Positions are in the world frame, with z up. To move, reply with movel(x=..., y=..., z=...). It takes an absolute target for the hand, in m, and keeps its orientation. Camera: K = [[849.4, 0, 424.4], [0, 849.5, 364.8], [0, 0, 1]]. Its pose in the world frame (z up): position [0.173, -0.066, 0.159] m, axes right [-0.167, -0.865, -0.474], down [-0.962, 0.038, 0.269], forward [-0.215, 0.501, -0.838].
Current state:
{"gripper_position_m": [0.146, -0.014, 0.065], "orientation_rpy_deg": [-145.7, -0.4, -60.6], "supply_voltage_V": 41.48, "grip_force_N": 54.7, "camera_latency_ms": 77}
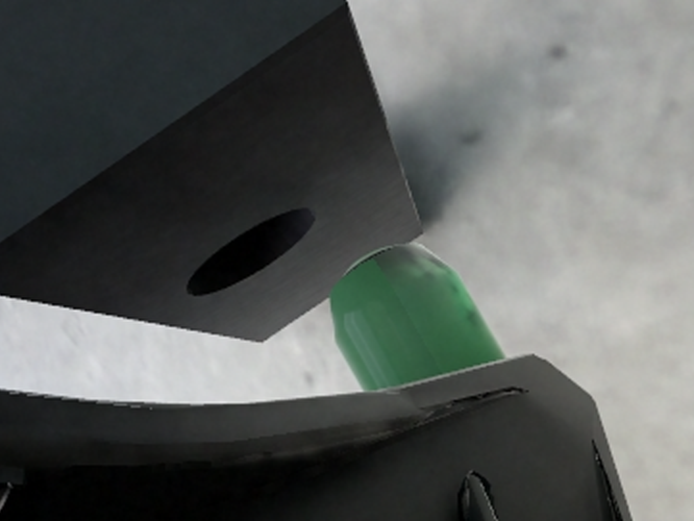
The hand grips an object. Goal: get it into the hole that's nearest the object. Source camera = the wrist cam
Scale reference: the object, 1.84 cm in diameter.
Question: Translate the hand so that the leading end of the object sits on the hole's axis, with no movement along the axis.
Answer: movel(x=0.141, y=-0.005, z=0.071)

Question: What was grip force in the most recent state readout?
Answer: 54.7 N

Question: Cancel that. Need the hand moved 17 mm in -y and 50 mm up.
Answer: movel(x=0.146, y=-0.031, z=0.115)
